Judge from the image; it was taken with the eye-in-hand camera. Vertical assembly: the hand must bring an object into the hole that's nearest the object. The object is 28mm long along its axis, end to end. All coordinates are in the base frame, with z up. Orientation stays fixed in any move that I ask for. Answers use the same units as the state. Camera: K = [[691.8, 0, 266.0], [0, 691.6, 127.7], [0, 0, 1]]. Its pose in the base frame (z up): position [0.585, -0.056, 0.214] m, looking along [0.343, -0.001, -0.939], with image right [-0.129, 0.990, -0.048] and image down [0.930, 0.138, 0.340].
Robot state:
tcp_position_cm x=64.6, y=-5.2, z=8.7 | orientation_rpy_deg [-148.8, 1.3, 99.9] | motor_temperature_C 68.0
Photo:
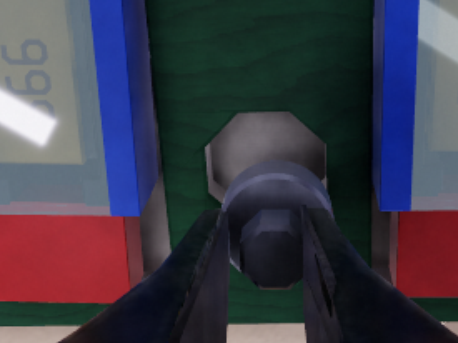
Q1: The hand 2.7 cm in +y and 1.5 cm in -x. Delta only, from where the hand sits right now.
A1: x=-1.5, y=2.7, z=0.0
